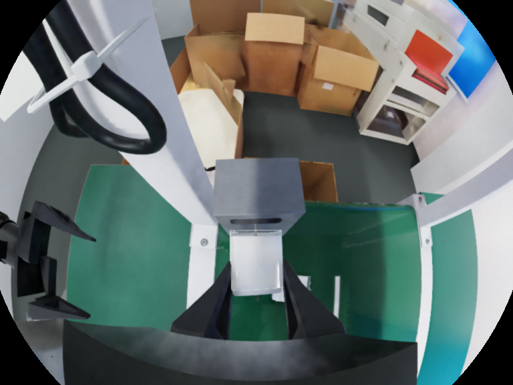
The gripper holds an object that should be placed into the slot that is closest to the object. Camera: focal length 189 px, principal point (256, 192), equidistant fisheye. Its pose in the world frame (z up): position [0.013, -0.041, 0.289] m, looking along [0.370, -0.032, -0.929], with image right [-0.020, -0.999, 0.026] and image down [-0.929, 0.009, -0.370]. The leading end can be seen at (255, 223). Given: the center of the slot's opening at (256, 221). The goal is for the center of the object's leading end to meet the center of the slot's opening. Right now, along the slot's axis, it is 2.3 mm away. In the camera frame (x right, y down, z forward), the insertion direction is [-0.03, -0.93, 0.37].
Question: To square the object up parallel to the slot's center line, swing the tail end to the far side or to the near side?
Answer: near side
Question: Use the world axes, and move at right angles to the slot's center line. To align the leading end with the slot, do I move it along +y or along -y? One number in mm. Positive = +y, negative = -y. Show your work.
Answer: Move right ≈ 0.5 mm, along [0.01, -1.00, 0.03]
Move to the far side ≈ 1.6 mm, along [0.00, -0.03, -1.00]
y: 0.5 × -1.0 + 1.6 × -0.03 = -0.5 mm
=> -0.5
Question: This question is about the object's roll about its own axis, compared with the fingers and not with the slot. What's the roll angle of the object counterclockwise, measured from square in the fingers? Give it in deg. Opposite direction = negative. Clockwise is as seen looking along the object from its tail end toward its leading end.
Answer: -15
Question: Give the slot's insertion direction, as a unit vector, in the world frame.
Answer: [1.00, 0.01, 0.00]
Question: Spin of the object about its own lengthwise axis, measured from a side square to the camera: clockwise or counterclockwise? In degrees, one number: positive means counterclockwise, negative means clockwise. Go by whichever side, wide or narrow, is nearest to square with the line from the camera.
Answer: -13
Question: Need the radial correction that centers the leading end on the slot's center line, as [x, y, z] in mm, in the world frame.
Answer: [0.0, -0.6, -1.6]
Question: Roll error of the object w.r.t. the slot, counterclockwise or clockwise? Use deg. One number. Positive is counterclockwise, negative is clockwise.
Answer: -12
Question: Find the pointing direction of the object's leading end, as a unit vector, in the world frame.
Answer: [1.00, 0.00, 0.06]
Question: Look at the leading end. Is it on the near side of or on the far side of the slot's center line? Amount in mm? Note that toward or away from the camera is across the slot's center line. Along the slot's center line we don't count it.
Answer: Can't tell exactly from this view: somewhere between 10.0 mm to the near side and 7.0 mm to the far side. I'd look again from closer, or from another side.
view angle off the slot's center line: 77 degrees
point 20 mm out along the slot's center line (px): (256, 245)
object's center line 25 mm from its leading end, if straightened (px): (256, 254)
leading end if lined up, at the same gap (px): (256, 224)
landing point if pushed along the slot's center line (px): (255, 221)
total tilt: 3 degrees
